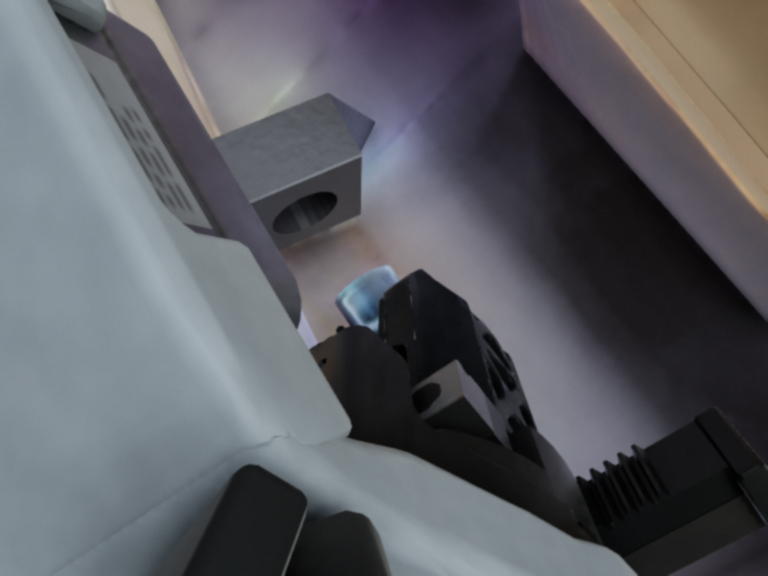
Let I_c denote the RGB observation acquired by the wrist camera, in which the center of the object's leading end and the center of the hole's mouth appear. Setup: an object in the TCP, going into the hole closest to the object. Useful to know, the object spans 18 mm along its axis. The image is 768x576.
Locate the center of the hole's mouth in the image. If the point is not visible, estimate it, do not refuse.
x=305, y=213

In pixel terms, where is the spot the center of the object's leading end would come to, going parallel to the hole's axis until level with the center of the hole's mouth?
x=320, y=205

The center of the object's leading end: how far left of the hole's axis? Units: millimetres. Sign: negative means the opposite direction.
-4.8

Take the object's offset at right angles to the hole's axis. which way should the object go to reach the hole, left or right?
left

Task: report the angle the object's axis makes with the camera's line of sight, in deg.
72.6°

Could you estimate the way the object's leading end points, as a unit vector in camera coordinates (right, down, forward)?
[-0.56, -0.78, 0.28]

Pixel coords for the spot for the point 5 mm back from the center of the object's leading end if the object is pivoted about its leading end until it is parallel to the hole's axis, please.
x=371, y=302

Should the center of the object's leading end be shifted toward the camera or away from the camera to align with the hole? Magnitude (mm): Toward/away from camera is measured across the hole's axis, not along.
away, 0.2 mm

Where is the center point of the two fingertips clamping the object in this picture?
x=383, y=312

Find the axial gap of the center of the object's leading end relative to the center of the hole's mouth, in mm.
25.7 mm

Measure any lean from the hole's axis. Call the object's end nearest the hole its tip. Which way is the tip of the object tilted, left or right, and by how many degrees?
Left, 6.9 degrees

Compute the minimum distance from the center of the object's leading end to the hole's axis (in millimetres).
4.8 mm
